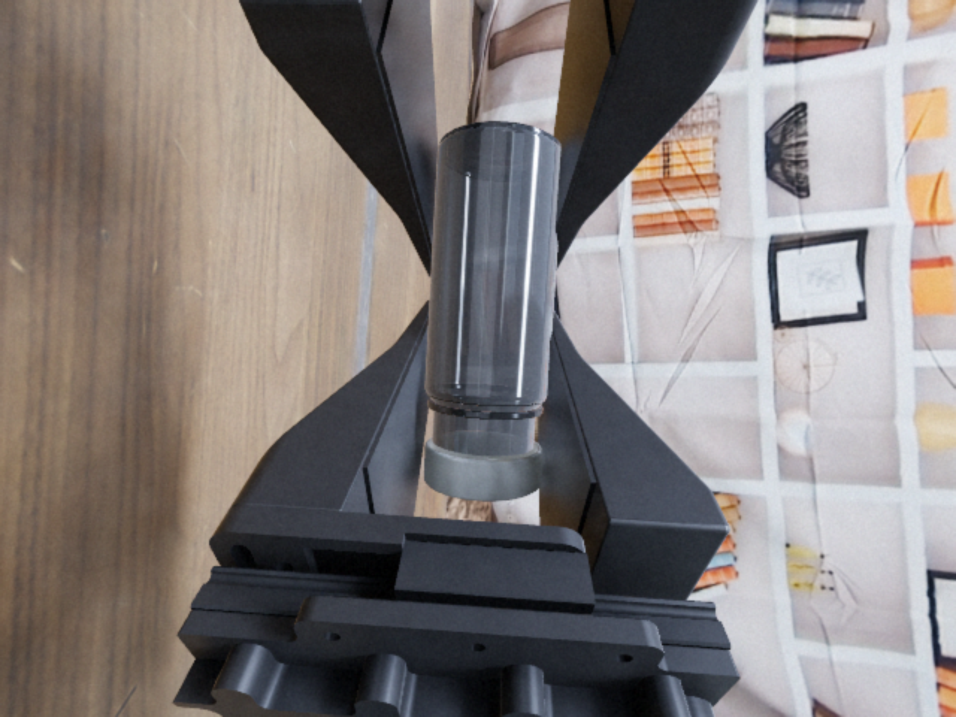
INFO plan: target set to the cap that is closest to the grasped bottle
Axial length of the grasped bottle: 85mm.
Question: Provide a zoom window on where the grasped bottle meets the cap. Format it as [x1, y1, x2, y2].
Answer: [160, 60, 720, 620]
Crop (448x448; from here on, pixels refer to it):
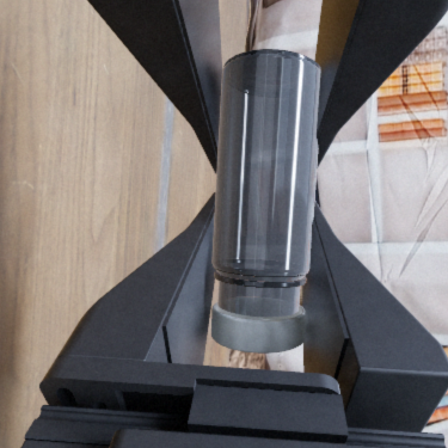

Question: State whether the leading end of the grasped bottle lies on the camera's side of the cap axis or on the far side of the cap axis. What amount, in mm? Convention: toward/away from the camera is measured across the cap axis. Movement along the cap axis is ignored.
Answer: 1.9 mm to the camera's side

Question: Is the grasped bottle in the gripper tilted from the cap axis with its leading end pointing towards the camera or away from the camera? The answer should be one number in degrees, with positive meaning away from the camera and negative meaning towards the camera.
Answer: -1

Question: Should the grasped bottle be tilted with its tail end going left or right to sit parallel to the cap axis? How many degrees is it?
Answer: 1° left

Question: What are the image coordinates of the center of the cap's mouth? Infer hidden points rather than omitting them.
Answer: (259, 307)

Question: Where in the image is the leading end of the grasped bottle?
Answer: (258, 305)

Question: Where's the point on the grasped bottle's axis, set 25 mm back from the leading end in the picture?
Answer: (262, 238)

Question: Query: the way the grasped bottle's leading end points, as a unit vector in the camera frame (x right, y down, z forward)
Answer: [-0.06, 1.00, 0.05]

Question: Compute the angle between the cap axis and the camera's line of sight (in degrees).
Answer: 75

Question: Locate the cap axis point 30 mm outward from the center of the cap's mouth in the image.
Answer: (262, 228)

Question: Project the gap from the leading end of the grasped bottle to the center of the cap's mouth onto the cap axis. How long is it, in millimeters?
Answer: 1.1 mm

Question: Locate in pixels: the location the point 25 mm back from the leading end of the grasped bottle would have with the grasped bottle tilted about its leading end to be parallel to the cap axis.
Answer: (261, 238)

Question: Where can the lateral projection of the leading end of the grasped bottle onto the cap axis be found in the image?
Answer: (259, 304)

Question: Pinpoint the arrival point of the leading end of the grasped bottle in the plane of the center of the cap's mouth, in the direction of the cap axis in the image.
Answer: (258, 308)

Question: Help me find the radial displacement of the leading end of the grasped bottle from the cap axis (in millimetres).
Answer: 2.0
